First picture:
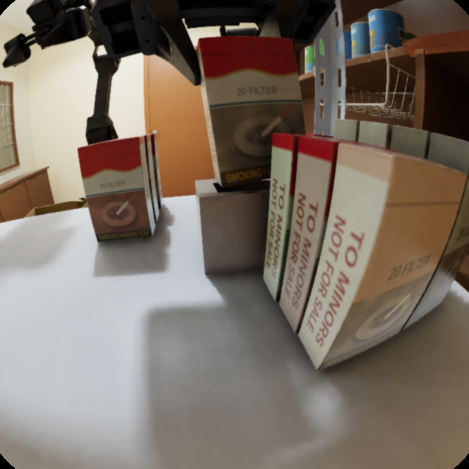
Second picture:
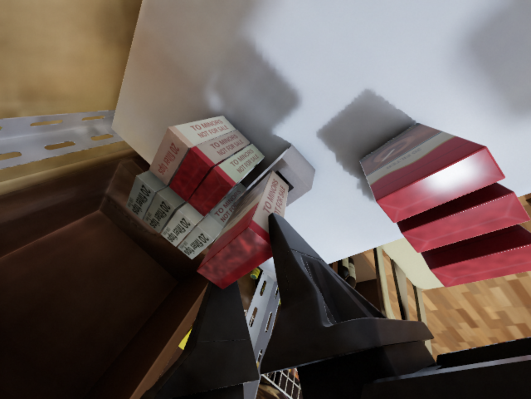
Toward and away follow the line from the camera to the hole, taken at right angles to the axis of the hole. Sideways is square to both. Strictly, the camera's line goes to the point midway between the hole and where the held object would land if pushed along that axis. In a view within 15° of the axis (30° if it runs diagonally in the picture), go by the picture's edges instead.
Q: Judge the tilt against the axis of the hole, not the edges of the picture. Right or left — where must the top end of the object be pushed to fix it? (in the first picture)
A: It must be pushed to the right.

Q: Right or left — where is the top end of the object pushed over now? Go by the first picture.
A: It is pushed over to the left.

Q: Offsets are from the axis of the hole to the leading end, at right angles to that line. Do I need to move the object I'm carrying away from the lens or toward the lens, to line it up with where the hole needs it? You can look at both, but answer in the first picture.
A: I need to move it away from the lens.

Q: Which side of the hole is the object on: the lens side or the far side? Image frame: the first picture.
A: the lens side

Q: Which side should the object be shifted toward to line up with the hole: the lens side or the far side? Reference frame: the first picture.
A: the far side

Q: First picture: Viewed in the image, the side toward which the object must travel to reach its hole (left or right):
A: Left

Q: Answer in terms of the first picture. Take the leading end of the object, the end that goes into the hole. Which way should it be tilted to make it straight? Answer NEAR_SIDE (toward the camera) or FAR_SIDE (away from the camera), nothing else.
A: FAR_SIDE

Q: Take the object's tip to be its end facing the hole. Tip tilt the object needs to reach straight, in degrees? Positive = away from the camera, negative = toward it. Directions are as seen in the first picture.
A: +2°

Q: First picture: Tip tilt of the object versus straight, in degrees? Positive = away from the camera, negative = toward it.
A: -2°
